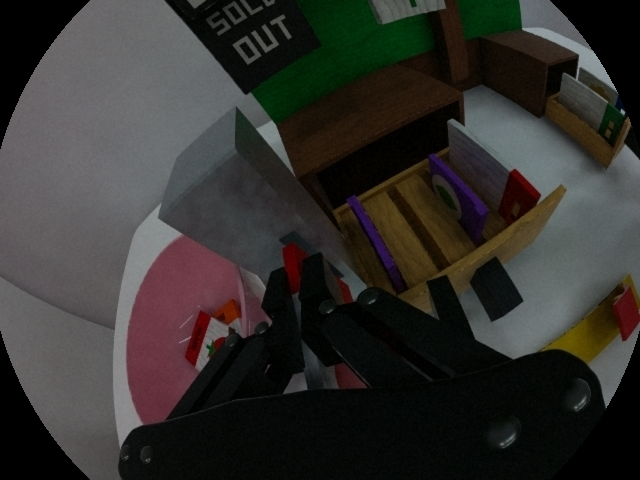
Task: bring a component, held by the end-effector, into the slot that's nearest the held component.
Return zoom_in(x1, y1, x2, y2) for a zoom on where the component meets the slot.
zoom_in(220, 220, 470, 470)
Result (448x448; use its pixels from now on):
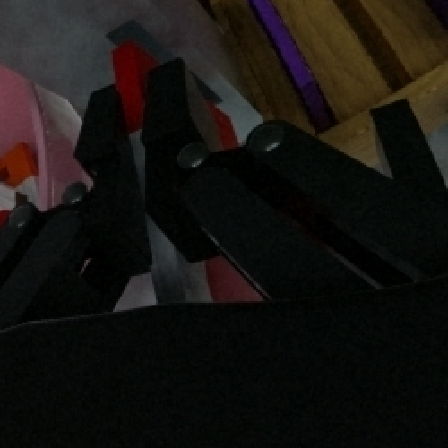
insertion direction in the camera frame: [-0.29, -0.76, 0.59]
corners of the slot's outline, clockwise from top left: (103, 35), (132, 18), (224, 100), (203, 111)
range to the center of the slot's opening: 9.8 cm
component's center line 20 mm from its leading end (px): (201, 167)
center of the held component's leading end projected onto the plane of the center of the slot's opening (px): (176, 78)
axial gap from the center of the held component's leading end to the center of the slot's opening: 3.5 mm

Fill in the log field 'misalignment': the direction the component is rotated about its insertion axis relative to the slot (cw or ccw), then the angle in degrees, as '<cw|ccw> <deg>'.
ccw 3

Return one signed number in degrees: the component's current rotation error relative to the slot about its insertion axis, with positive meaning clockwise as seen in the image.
-3
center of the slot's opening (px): (175, 75)

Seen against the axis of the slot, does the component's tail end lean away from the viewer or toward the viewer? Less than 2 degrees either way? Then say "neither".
toward

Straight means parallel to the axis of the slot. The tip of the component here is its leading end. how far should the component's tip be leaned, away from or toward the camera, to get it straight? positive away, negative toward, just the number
-2°
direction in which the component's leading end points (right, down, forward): [-0.22, -0.75, 0.62]
